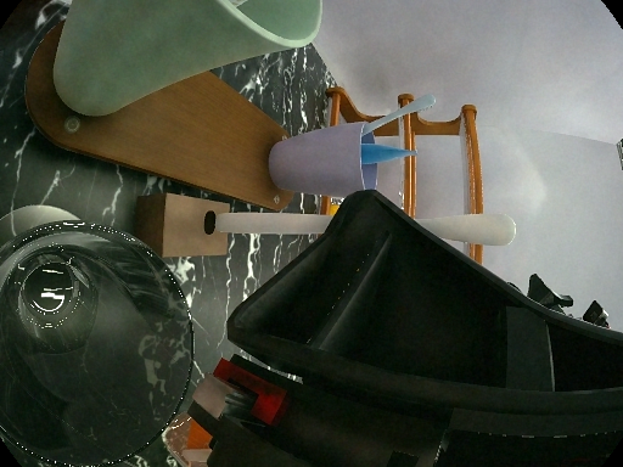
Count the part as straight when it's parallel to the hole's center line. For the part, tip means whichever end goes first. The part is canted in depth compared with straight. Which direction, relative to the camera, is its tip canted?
Away from the camera
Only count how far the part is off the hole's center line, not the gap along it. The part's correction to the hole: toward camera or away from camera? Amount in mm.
Toward camera, 7 mm.
